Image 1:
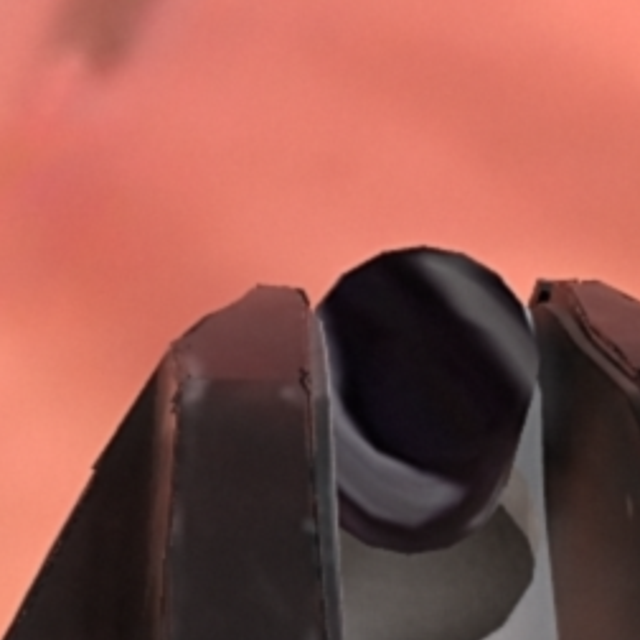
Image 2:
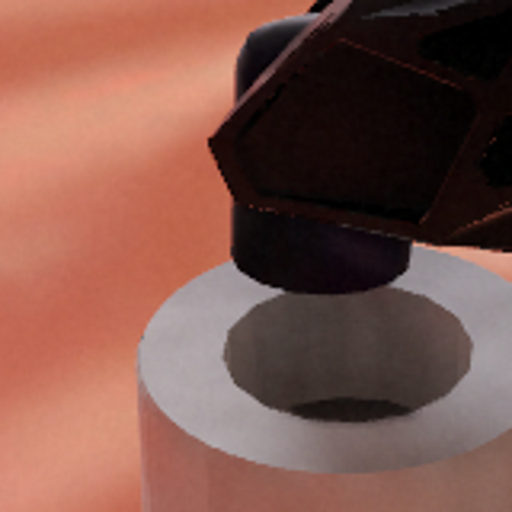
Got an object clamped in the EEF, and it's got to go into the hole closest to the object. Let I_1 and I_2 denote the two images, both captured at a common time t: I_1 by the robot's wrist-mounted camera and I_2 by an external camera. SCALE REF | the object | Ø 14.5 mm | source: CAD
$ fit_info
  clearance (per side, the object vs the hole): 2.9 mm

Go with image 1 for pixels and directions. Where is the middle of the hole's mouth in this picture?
(401, 532)
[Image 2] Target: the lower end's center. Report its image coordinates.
(321, 255)
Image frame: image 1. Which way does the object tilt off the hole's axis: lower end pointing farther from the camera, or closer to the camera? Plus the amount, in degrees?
Farther, 1 degree
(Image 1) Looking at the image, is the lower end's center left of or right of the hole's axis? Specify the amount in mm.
Right, 1.5 mm
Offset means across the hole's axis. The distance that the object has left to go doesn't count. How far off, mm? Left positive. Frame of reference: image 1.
-1.5 mm
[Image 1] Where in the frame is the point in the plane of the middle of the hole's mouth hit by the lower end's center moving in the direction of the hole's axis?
(414, 500)
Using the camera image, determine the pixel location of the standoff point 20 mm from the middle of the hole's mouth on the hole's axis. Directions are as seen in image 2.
(346, 141)
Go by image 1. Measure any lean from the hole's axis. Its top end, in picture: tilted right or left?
right
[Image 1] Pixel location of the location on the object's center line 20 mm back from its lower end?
(425, 325)
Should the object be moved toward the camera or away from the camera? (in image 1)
toward the camera
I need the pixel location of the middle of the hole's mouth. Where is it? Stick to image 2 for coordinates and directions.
(348, 350)
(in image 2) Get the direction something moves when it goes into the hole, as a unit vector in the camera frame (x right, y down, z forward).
[-0.01, 0.86, 0.51]
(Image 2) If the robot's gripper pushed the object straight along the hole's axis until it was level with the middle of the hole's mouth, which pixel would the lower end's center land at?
(322, 338)
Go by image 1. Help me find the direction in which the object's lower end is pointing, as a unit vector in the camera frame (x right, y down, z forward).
[0.05, 0.49, 0.87]
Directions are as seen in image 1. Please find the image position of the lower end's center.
(407, 457)
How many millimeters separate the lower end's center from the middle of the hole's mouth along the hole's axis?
8.1 mm
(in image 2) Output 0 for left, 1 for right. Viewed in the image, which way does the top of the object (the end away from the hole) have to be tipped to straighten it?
0
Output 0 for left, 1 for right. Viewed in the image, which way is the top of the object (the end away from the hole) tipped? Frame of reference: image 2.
1
